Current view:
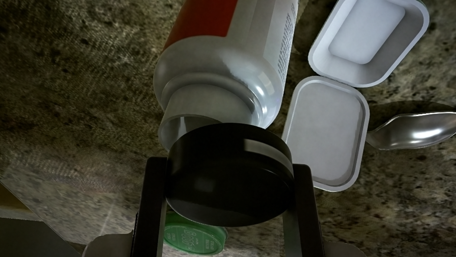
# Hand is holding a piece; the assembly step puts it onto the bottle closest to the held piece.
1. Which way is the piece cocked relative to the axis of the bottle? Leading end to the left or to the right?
Left
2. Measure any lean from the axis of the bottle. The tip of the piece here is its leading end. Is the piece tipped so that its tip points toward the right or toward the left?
Its tip points toward the left.
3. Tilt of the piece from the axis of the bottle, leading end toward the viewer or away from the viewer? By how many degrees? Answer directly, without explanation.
2.7° away
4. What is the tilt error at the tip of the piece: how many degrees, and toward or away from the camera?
2.7° away from the camera
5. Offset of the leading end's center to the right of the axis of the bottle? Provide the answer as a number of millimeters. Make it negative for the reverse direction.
10.8
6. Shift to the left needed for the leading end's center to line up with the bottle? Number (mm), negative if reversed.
10.8
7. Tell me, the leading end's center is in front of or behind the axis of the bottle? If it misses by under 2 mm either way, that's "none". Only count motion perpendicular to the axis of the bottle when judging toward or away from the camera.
In front
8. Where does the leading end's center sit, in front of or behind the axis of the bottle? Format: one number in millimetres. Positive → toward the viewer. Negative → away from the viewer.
7.5
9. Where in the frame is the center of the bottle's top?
(201, 143)
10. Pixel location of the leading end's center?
(229, 160)
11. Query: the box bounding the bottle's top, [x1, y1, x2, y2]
[157, 113, 244, 169]
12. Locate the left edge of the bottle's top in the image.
(157, 131)
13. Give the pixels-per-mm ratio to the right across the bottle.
2.8
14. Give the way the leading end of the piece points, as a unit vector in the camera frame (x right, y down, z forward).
[0.00, -0.78, 0.63]
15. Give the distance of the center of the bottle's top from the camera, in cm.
15.2 cm
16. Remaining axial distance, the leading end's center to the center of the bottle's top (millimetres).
8.7 mm
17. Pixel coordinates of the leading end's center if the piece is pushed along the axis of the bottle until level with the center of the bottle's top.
(234, 139)
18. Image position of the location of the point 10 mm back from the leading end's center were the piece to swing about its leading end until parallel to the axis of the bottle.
(223, 187)
